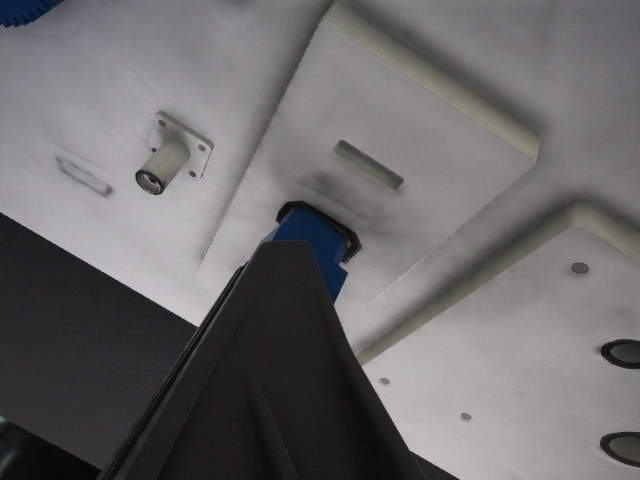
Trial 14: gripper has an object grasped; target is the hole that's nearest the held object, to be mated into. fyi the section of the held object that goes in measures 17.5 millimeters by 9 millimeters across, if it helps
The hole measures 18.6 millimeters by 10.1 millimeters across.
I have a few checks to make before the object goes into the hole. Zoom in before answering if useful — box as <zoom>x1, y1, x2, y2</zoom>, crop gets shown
<zoom>230, 120, 400, 290</zoom>
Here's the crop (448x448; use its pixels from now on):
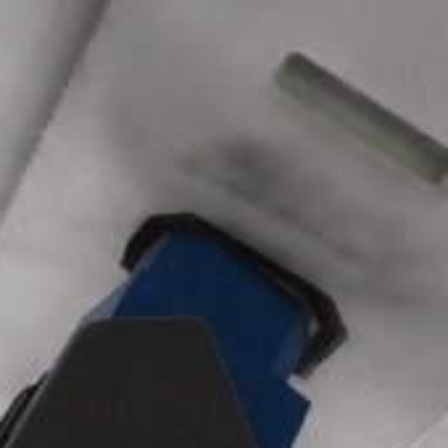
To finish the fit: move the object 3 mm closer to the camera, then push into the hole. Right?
Not yet. That move goes the wrong way. Twist the object 9.8 deg counterclockwise, as seen from its back end. Move the object 3 mm farther from the camera. Then slide it straight in.
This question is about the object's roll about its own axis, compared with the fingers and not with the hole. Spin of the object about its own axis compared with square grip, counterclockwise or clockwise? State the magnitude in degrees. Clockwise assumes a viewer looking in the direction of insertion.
clockwise, 3.2 deg
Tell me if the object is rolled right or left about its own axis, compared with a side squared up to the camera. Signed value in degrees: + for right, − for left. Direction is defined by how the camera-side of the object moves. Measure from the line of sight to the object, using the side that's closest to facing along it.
15.8
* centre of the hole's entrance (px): [236, 289]
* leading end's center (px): [235, 287]
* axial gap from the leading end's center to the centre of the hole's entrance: 2 mm
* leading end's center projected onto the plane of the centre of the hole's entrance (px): [241, 274]
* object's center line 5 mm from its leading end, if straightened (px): [216, 323]
